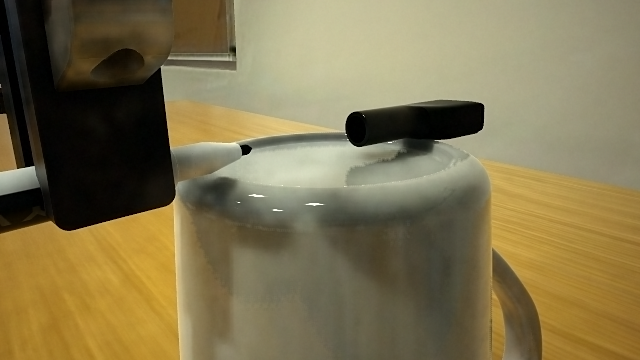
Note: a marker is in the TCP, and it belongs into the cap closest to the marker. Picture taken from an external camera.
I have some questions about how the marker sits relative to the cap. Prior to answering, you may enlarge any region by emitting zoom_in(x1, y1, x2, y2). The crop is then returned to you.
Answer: zoom_in(170, 0, 460, 290)
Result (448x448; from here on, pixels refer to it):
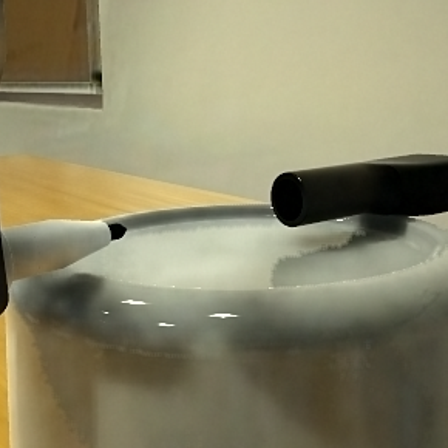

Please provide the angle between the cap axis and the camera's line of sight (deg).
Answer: 48

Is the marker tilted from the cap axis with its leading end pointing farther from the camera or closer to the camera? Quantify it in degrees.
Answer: 3 degrees farther

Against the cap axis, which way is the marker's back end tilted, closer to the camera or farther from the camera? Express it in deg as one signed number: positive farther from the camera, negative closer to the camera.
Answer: -3

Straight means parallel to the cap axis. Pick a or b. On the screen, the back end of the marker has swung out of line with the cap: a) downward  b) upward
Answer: a

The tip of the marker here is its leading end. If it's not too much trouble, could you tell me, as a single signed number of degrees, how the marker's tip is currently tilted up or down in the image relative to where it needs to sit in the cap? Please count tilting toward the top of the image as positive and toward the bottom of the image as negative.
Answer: +2°

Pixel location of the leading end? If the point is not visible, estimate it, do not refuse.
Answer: x=127, y=228

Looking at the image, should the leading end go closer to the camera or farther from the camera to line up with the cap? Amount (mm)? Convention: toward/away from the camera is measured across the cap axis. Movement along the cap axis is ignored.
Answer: 1.7 mm farther

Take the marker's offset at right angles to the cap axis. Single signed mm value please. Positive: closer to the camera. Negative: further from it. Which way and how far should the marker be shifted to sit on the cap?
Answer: -1.7

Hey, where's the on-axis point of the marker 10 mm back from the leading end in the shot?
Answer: x=69, y=241

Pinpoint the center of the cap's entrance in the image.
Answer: x=288, y=200

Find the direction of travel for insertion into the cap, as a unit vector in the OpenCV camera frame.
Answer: [0.78, -0.18, 0.60]
